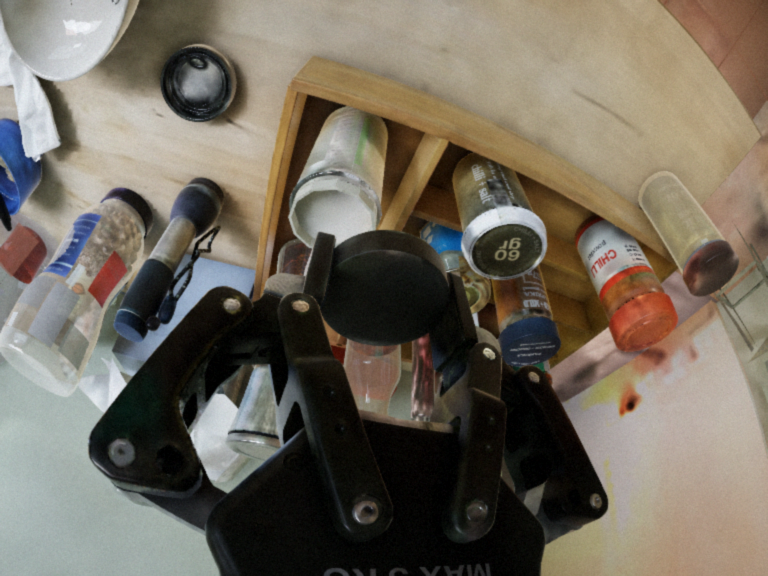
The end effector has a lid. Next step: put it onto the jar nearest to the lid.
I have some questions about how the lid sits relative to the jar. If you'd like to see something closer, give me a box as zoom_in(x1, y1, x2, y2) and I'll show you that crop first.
zoom_in(210, 150, 580, 520)
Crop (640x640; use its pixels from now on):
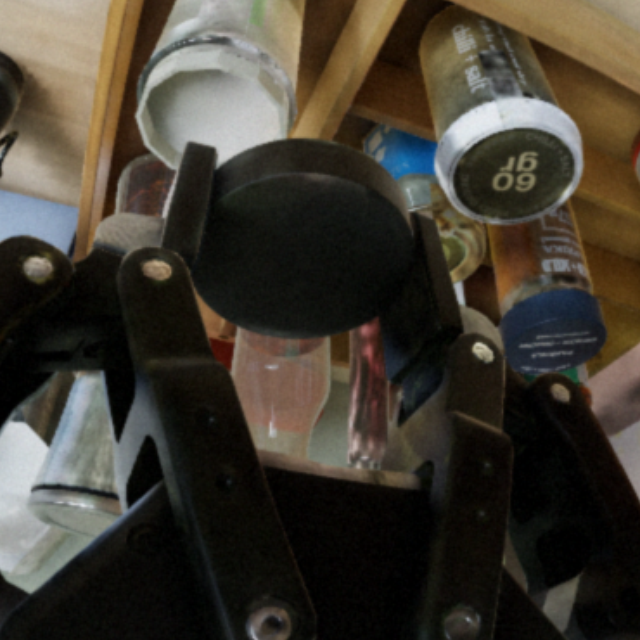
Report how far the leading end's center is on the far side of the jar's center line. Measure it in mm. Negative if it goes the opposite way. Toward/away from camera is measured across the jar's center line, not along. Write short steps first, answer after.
Leading end at [300, 230], jar at [210, 127]
Gap along the axis ≈ 43.3 mm
Pushed straight on, it lands at [308, 112]
Its miss has a component of 29.0 px closer to the camera
Scale that way ≈ 2.73 px/mm
Offset = 29.0 / 2.73 = 10.6 mm
Final answer: -10.6
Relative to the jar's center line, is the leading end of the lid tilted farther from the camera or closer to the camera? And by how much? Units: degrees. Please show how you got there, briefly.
Leading end at [300, 230]
10 mm back along its center line: [301, 260]
If it were straight, that would be at [298, 264]
The difference has a component of 4.2 px closer to the camera
At about 2.87 px/mm, that's 4.2 / 2.87 = 1.5 mm
Its tail end leans asin(1.5 / 10) = 9° that way, so its leading end points farther from the camera
Final answer: Farther, 9 degrees
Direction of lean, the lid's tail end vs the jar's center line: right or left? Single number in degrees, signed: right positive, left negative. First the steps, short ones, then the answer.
Leading end at [300, 230]
10 mm back along its center line: [301, 260]
If it were straight, that would be at [298, 264]
The difference has a component of 2.2 px right
At about 4.58 px/mm, that's 2.2 / 4.58 = 0.5 mm
Its tail end leans asin(0.5 / 10) = 3° that way, so its leading end points left
Final answer: 3
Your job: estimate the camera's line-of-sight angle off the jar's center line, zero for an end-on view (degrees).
41 degrees
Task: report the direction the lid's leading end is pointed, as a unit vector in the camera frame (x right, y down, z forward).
[-0.02, -0.67, 0.75]
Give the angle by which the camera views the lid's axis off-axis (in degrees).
41 degrees
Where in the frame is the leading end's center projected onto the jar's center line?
[183, 242]
